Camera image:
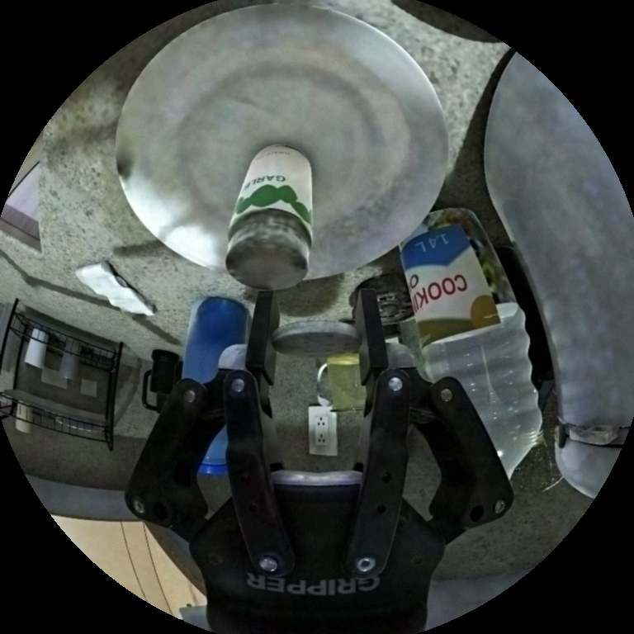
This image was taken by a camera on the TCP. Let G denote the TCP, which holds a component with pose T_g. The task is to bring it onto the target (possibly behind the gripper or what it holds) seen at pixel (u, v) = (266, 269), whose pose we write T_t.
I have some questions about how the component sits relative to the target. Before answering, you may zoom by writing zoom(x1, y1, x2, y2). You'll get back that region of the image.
zoom(220, 110, 510, 400)
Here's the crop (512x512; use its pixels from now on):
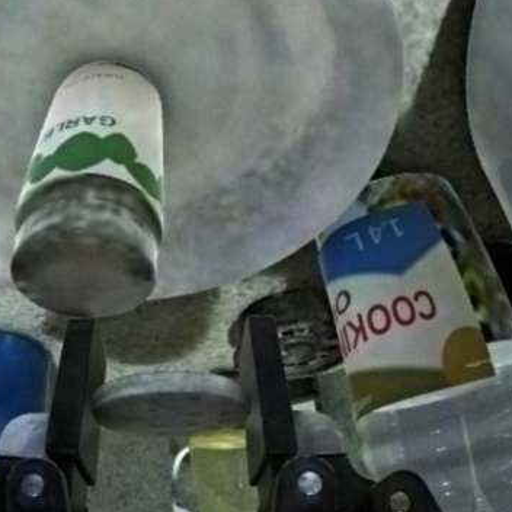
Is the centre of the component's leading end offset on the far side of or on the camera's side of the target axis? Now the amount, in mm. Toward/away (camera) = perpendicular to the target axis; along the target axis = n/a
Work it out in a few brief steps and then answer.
Leading end at (171, 400), target at (82, 282)
Gap along the axis ≈ 33.2 mm
Pushed straight on, it lands at (168, 287)
Its miss has a component of 3.0 px away from the camera
Scale that way ≈ 2.07 px/mm
Offset = 3.0 / 2.07 = 1.4 mm
=> far side, 1.4 mm
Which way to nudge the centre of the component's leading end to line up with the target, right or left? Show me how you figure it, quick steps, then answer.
Leading end at (171, 400), target at (82, 282)
Gap along the axis ≈ 33.2 mm
Pushed straight on, it lands at (168, 287)
Its miss has a component of 85.9 px right
Scale that way ≈ 3.6 px/mm
Offset = 85.9 / 3.6 = 23.9 mm
=> left
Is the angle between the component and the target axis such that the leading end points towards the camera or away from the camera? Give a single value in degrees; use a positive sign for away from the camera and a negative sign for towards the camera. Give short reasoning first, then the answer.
If it were straight, the component would be seen about 71° from end-on
It's seen about 71° from end-on
Its back end leans 71 - 71 = 0°
=> 0
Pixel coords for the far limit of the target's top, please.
(87, 319)
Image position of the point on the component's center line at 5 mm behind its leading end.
(171, 419)
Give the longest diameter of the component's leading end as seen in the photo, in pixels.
159 px
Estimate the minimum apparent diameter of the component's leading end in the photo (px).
54 px
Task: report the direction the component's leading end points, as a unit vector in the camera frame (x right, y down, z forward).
[-0.01, -0.91, 0.41]
